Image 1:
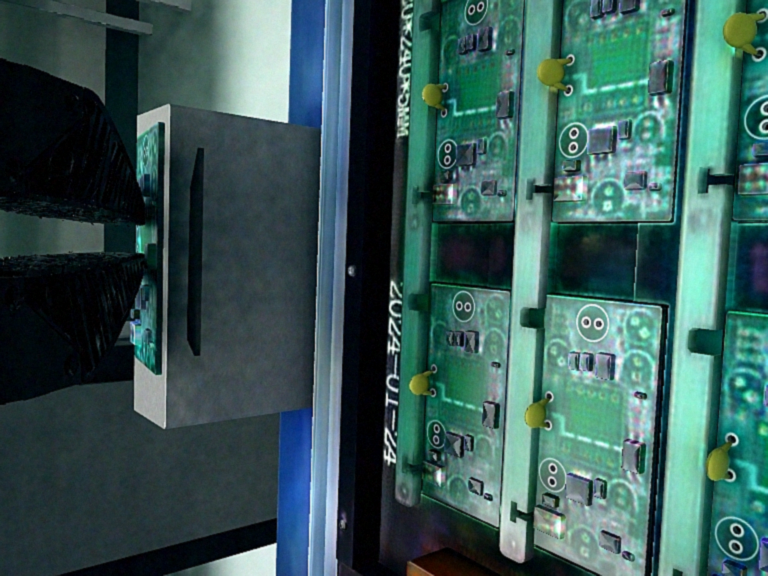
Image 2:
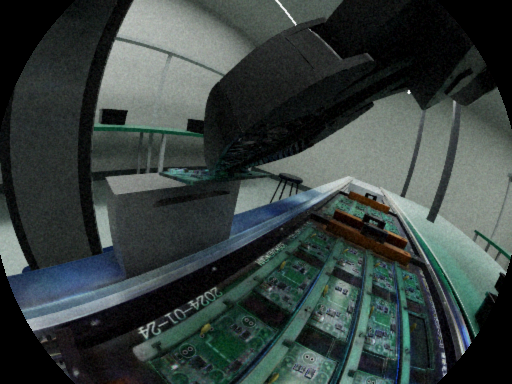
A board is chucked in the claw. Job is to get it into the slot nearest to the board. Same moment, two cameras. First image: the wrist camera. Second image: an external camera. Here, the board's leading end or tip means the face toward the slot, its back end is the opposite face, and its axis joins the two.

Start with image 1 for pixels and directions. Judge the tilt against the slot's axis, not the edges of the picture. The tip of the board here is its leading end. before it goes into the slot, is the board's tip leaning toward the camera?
no

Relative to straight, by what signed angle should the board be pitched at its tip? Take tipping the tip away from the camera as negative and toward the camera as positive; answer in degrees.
+9°

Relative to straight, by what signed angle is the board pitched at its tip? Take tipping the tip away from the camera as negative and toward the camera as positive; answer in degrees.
-9°

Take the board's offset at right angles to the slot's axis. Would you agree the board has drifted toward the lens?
Yes

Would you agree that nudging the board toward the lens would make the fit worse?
Yes

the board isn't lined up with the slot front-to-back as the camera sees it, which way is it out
forward, toward the camera
